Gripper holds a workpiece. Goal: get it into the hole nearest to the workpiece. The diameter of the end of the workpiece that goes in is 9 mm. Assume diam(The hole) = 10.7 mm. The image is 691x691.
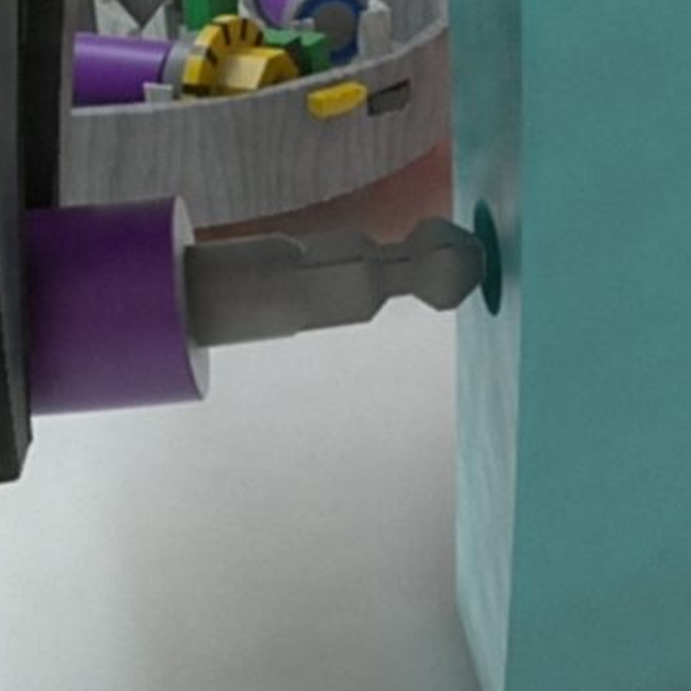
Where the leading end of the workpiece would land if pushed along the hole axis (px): [490, 255]
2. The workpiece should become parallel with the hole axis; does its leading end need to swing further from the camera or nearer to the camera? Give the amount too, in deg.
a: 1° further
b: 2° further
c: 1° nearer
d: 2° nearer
b
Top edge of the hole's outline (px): [479, 197]
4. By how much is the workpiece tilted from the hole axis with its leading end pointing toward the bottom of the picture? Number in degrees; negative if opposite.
-2
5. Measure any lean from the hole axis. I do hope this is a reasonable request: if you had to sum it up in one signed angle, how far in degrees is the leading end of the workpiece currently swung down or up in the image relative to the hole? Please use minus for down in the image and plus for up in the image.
+2°
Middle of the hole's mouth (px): [486, 257]
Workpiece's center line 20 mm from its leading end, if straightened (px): [249, 282]
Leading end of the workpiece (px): [481, 256]
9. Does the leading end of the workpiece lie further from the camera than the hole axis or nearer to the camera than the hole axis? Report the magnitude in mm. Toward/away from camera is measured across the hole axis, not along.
1.5 mm nearer
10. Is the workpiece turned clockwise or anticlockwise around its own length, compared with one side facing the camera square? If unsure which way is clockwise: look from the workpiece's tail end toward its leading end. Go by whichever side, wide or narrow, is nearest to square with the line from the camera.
Clockwise
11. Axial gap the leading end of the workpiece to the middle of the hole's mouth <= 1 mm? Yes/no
Yes
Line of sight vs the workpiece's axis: 80°
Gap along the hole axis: 0.8 mm
